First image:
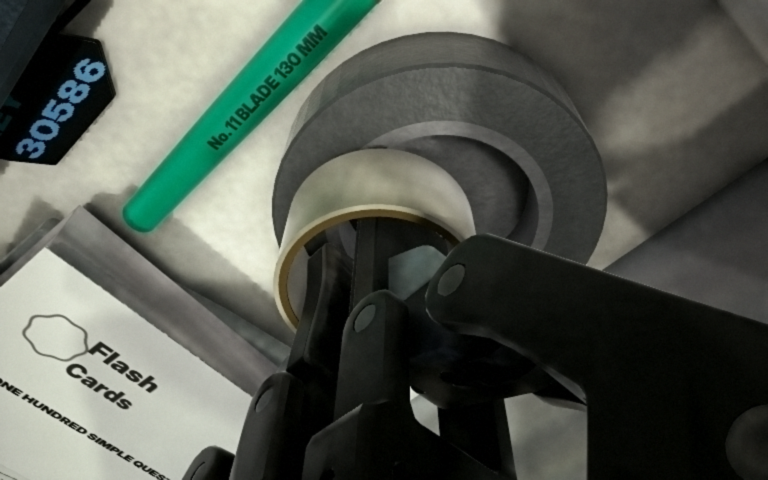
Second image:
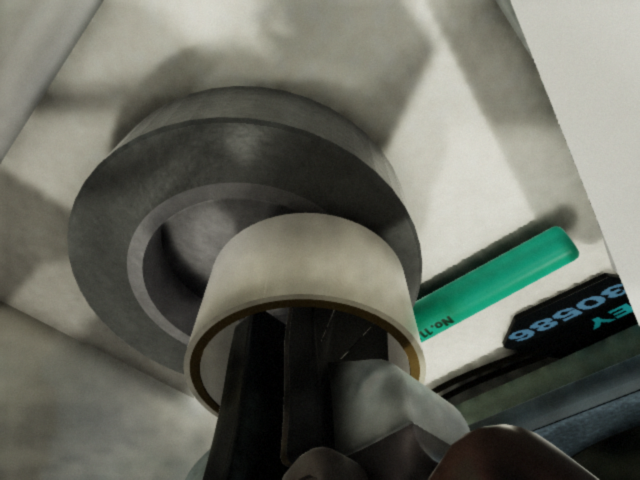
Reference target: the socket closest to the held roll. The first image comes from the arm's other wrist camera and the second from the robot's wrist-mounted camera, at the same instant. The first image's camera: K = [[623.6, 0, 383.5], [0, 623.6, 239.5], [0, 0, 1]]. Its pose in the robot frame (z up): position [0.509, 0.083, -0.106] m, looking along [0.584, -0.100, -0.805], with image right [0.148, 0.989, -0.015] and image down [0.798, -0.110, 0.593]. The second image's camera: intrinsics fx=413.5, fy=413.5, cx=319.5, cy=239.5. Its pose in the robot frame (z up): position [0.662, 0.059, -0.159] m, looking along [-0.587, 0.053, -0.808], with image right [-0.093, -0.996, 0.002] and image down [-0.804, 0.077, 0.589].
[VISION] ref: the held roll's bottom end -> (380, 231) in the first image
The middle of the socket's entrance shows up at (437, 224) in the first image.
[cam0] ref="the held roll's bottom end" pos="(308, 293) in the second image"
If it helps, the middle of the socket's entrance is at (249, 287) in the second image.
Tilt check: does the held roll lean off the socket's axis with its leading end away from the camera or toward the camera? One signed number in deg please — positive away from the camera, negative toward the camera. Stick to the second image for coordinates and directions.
-1
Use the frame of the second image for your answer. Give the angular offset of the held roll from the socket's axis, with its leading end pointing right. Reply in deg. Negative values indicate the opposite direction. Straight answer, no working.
0
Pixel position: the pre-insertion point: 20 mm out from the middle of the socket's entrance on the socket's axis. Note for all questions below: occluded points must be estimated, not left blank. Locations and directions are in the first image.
(442, 277)
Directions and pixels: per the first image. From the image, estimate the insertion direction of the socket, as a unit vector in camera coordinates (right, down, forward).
[0.02, -0.59, 0.81]
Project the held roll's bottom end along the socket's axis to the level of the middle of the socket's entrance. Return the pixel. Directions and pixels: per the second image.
(308, 287)
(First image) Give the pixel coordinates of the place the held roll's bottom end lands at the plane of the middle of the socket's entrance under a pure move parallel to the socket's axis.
(380, 226)
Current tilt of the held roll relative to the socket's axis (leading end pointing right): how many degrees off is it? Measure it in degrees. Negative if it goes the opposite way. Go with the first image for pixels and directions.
0
